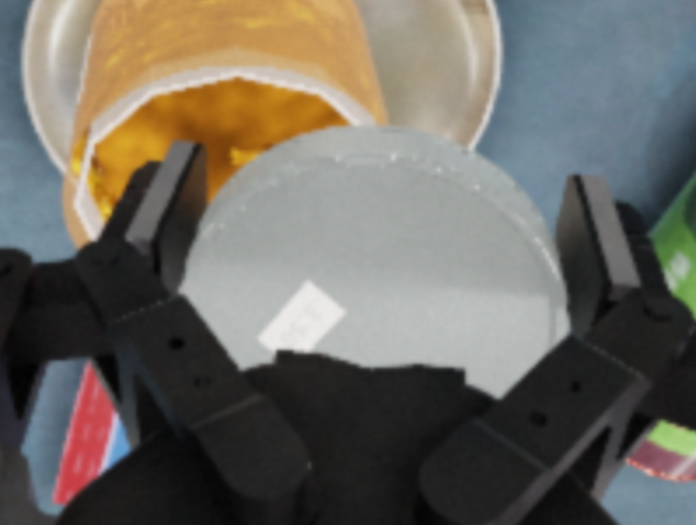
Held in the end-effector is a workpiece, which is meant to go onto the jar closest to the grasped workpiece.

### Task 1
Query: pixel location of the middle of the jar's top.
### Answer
(235, 204)
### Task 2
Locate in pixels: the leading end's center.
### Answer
(370, 294)
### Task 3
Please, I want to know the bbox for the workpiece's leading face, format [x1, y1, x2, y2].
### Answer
[188, 124, 560, 439]
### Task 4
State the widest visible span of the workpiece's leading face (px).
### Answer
373
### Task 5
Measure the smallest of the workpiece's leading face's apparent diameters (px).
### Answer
314
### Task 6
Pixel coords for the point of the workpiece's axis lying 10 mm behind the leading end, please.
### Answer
(369, 320)
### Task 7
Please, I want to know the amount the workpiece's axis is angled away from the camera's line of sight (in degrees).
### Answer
34
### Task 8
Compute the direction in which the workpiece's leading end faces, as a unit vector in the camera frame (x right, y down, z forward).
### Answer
[0.12, -0.40, 0.91]
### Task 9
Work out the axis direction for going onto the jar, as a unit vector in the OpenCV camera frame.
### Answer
[-0.06, -0.61, 0.79]
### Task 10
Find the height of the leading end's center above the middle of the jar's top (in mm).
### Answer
25
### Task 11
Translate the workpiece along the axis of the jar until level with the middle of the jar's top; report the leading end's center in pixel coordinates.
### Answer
(357, 220)
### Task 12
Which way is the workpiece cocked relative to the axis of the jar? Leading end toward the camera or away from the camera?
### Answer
away
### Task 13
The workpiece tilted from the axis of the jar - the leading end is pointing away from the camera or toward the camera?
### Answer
away
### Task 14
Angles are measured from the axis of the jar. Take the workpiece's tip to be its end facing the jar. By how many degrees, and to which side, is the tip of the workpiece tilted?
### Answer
9° to the right
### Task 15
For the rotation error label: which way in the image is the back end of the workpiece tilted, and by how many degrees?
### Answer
Left, 9°
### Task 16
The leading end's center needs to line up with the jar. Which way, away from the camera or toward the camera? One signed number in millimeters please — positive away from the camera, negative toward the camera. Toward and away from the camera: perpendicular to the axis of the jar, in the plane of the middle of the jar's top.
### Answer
-9
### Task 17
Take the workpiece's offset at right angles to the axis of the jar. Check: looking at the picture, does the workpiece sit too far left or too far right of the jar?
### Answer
Too far right
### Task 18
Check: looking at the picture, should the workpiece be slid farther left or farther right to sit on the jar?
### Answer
Farther left
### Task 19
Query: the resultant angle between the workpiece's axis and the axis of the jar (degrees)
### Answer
17
